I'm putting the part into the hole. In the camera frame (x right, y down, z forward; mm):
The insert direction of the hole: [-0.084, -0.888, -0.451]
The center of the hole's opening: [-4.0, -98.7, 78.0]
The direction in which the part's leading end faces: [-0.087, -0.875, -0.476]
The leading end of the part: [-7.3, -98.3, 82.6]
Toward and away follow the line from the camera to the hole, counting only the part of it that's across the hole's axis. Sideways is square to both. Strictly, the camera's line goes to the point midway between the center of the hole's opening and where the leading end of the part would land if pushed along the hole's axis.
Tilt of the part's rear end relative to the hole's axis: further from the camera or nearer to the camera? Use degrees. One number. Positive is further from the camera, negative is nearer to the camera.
2

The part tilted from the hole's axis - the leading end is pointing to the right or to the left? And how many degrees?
0°

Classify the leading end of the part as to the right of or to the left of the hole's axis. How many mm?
Left, 3.5 mm

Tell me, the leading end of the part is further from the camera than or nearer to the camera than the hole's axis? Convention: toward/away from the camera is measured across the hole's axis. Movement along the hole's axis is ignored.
Further
